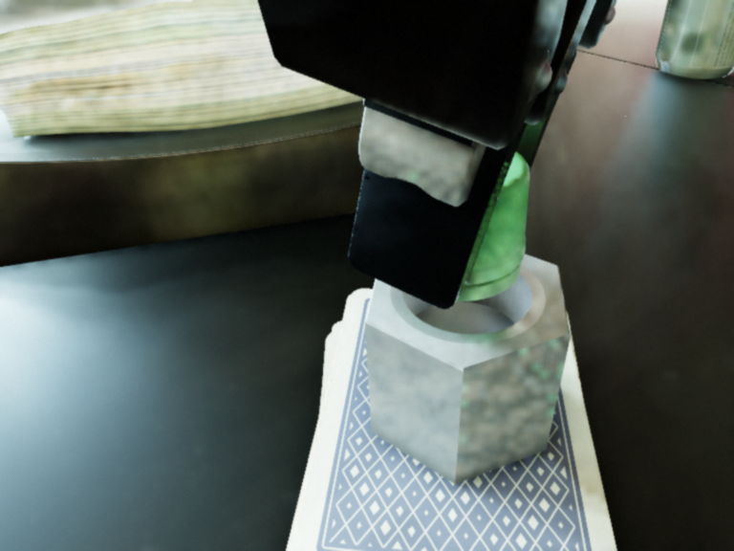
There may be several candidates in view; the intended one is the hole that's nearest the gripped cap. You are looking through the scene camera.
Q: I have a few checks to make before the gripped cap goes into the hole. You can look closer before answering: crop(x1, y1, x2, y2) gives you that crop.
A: crop(320, 190, 570, 440)
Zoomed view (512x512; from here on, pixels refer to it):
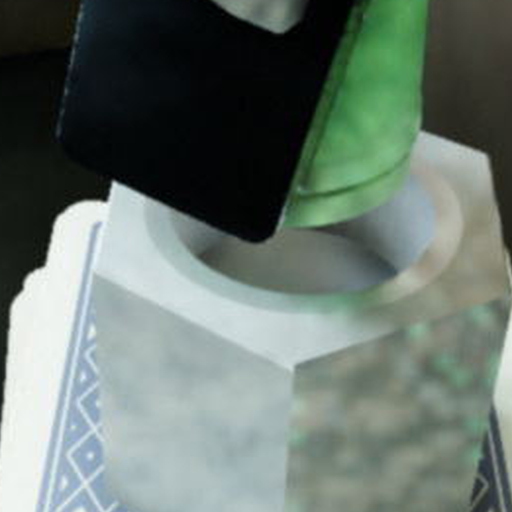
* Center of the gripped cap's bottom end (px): (283, 152)
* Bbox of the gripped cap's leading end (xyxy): [158, 87, 411, 229]
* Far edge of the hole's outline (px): (304, 132)

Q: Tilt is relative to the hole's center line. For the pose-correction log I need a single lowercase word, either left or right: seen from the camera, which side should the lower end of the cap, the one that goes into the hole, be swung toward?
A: left

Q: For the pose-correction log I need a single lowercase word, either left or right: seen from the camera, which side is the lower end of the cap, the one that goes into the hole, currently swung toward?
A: right
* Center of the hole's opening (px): (300, 207)

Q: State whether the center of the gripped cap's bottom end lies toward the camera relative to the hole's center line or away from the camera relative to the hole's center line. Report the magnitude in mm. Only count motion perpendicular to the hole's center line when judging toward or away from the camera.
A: Away, 2 mm

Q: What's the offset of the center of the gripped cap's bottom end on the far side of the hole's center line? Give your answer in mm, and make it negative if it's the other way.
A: 2
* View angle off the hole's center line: 52°
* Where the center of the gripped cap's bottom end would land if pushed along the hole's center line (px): (280, 196)
